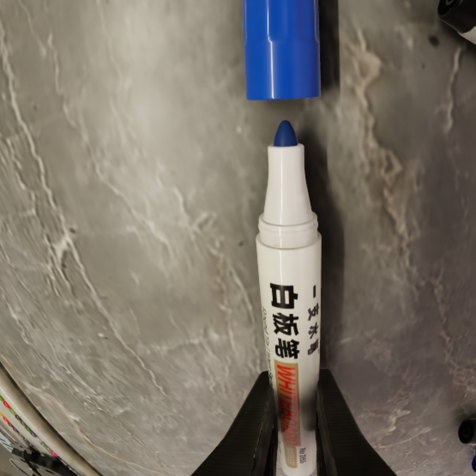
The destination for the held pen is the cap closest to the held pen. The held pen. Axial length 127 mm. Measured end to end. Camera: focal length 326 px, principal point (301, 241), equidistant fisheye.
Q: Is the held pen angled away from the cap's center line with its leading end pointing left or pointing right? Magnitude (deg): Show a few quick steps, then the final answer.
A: Leading end at (285, 120)
50 mm back along its center line: (292, 333)
If it were straight, that would be at (294, 324)
The difference has a component of 2.9 px left
At about 3.96 px/mm, that's 2.9 / 3.96 = 0.7 mm
Its back end leans asin(0.7 / 50) = 1° that way, so its leading end points right
So: right, 1°
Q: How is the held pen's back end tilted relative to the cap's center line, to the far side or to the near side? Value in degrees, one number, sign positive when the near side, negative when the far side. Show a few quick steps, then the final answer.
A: Leading end at (285, 120)
50 mm back along its center line: (292, 333)
If it were straight, that would be at (294, 324)
The difference has a component of 8.4 px to the near side
At about 2.69 px/mm, that's 8.4 / 2.69 = 3.1 mm
Its back end leans asin(3.1 / 50) = 4° that way, so its leading end points to the far side
So: +4
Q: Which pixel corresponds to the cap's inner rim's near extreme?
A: (283, 99)
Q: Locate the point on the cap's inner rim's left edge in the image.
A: (250, 99)
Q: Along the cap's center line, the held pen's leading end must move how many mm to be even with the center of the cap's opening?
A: 4.3 mm
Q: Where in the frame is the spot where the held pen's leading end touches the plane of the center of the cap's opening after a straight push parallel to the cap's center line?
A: (284, 97)
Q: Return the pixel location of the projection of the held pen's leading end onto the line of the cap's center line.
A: (284, 119)
